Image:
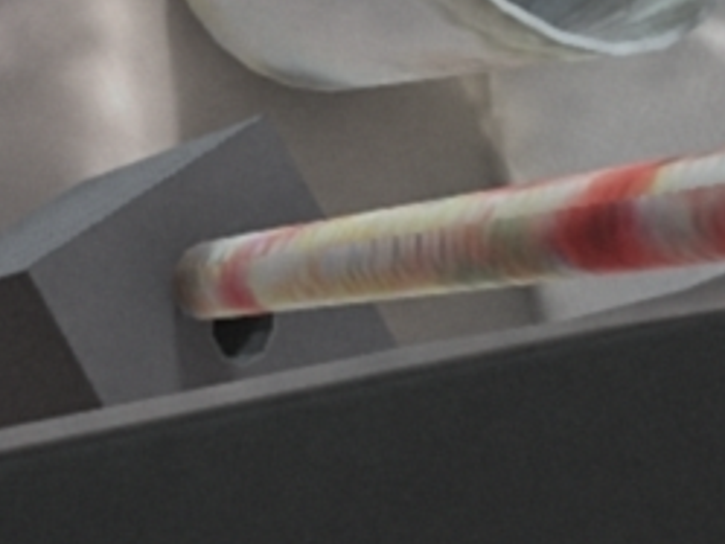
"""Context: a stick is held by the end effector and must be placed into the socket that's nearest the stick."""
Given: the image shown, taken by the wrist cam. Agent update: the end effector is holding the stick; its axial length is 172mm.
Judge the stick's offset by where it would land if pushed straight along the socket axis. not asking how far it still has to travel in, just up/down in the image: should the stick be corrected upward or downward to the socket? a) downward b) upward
a

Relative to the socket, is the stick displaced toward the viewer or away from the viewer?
Toward the viewer

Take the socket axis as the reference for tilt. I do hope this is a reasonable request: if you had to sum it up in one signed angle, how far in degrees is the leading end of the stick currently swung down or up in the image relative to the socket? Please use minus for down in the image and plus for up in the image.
+2°

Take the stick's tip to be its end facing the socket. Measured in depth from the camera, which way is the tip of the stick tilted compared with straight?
Away from the camera

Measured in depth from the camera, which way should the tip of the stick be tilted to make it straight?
Toward the camera

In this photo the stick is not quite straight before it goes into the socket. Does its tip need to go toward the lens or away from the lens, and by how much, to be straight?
Toward the lens, 2°
